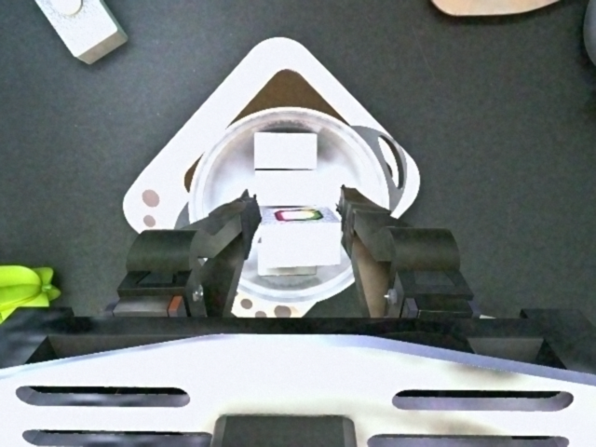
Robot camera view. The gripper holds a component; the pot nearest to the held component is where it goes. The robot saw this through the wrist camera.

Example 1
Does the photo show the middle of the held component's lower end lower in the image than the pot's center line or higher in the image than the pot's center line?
lower
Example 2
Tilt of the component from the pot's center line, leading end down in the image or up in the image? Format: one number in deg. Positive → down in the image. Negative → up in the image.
-5.1
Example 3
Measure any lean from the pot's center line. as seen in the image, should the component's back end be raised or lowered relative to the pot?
it should be raised.
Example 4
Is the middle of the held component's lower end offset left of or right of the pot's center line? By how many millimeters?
right, 3 mm
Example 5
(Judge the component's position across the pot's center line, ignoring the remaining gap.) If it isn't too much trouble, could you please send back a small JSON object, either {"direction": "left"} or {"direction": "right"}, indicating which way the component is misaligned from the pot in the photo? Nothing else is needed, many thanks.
{"direction": "right"}
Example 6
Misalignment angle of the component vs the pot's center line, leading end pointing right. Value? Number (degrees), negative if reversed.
-1.3
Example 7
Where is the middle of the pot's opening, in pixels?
(290, 210)
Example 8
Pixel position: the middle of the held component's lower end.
(296, 225)
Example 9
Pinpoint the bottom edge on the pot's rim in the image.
(291, 303)
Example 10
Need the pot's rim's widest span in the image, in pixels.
194 px
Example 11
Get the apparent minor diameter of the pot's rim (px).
191 px
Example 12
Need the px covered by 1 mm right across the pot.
1.8
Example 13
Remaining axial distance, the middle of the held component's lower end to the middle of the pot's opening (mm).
Hard to tell when looking along the axis: about 0 to 8 mm. A look from the side would settle it.
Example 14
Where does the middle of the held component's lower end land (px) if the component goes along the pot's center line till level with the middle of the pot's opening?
(295, 224)
